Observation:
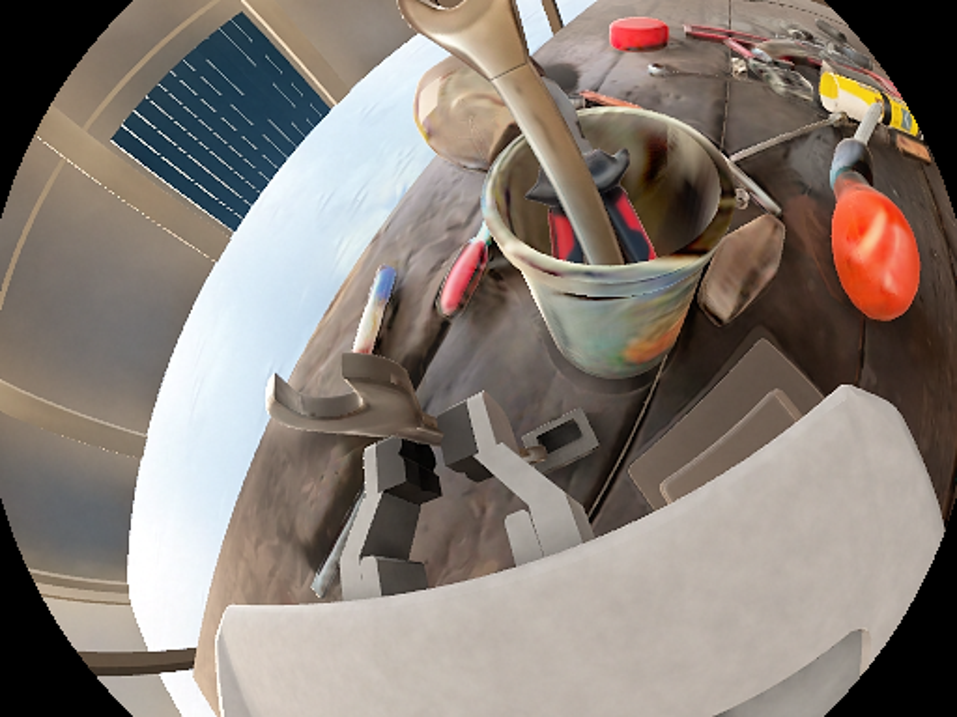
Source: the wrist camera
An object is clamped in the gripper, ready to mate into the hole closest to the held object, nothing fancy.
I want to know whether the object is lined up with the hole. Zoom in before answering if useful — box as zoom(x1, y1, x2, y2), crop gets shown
zoom(440, 360, 630, 550)
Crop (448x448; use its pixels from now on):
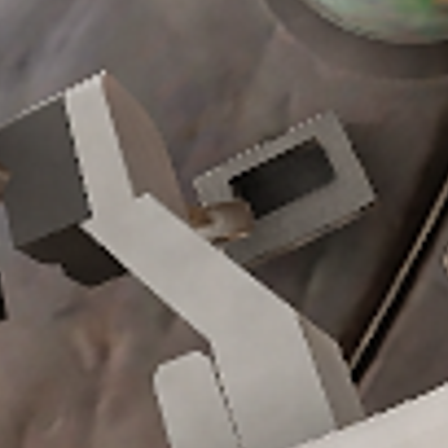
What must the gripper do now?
Turn the object 9.5° counterclockwise, as seen from its rear end. Move the object 16.9 mm right and 12.0 mm up in the image. Then guide it straight in.
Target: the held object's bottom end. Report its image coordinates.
(220, 228)
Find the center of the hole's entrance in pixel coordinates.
(282, 180)
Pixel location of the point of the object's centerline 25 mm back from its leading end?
(196, 222)
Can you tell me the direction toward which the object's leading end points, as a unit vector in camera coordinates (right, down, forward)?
[0.38, 0.33, 0.87]
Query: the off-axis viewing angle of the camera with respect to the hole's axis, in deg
11.7
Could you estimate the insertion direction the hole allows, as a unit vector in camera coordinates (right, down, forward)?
[0.38, 0.34, 0.86]
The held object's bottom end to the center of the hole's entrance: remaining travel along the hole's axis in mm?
Can't tell exactly from nearly end-on: probably 0 to 12 mm. A look from the side would settle it.
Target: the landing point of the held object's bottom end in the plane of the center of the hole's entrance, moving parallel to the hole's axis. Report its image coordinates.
(222, 229)
